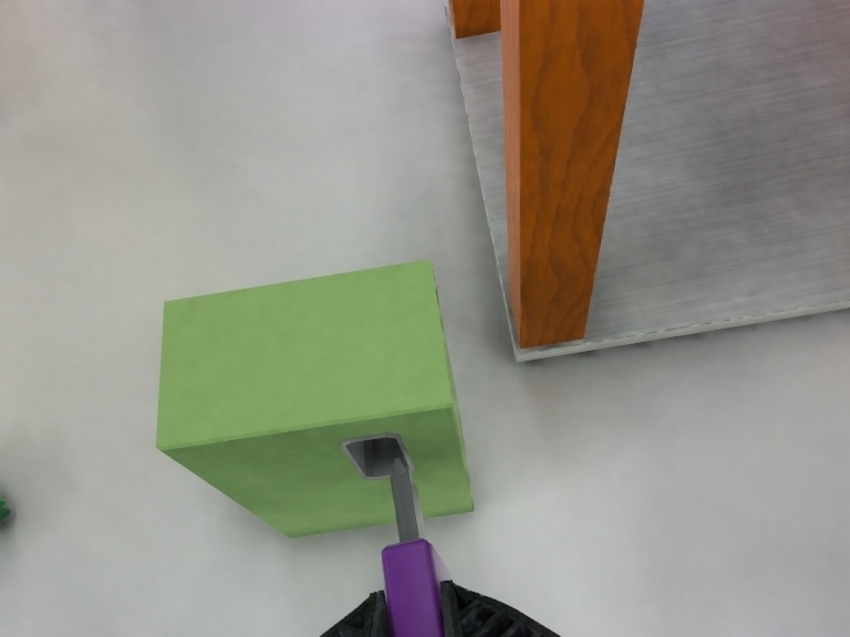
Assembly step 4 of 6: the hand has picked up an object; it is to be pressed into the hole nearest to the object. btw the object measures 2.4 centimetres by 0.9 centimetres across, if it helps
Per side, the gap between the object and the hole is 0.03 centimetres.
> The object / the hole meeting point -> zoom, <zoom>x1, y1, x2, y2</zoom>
<zoom>230, 287, 580, 637</zoom>
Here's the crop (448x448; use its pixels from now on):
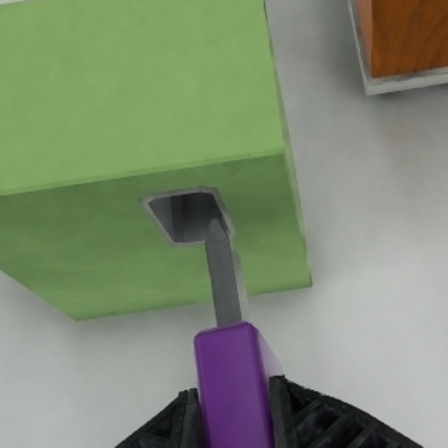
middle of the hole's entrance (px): (191, 219)
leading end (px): (219, 226)
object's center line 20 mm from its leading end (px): (240, 359)
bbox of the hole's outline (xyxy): [145, 190, 232, 244]
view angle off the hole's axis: 73 deg
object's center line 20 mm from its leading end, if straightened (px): (233, 363)
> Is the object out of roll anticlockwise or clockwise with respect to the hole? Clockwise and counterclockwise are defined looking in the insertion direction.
anticlockwise
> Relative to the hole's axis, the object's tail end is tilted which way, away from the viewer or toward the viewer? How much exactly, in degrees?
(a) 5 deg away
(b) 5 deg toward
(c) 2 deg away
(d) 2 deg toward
b
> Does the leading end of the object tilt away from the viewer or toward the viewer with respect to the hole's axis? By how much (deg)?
5 deg away
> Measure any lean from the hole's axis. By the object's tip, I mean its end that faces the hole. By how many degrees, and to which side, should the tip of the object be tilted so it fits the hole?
3° to the right
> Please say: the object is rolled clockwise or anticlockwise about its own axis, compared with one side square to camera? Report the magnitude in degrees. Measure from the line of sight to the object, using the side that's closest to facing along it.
8 deg anticlockwise
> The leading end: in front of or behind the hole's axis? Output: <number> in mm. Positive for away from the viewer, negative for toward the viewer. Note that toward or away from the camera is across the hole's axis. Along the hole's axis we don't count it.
-2.6
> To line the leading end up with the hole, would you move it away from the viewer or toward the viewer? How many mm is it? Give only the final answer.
2.6 mm away
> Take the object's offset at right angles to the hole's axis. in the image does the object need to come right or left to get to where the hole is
left
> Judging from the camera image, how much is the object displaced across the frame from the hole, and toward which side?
4.1 mm toward the right
